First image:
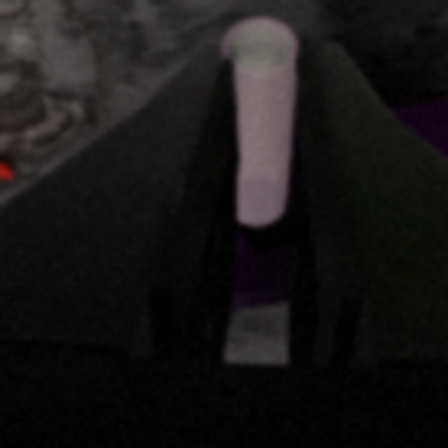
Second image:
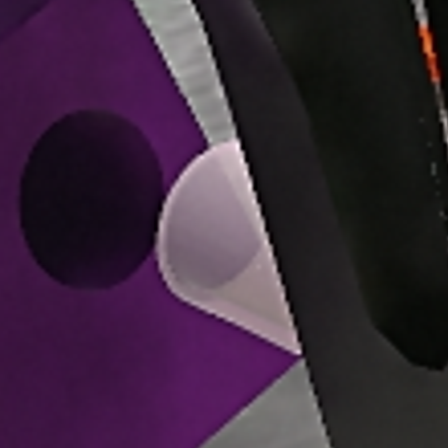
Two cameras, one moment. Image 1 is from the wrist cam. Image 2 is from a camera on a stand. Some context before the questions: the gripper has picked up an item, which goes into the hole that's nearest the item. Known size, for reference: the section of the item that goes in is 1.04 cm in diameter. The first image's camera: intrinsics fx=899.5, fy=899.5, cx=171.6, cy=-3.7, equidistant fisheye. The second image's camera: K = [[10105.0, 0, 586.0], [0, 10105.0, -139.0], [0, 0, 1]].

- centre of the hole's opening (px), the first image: (269, 222)
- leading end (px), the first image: (256, 199)
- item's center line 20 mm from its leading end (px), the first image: (258, 133)
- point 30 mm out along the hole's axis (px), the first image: (274, 183)
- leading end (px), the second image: (219, 220)
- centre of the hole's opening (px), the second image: (92, 199)
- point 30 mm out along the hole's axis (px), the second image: (401, 218)
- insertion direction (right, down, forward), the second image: [-0.64, -0.01, 0.77]
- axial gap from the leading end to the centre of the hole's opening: 0.85 cm
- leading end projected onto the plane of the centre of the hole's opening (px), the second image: (133, 215)
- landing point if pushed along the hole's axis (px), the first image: (255, 210)

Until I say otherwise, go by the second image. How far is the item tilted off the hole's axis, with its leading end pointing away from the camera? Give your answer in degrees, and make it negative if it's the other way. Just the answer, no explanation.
-8.7

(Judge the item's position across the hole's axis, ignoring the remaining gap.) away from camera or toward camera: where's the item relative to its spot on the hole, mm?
away from camera, 3.2 mm

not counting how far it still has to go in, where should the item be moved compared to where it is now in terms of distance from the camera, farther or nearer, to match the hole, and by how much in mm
nearer, 3.2 mm

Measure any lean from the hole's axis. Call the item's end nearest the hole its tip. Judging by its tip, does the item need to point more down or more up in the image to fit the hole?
down

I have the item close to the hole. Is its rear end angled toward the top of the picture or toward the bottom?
Bottom

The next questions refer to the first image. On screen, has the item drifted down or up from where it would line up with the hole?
Up

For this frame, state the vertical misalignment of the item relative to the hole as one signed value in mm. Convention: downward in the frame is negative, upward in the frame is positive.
+2.3 mm
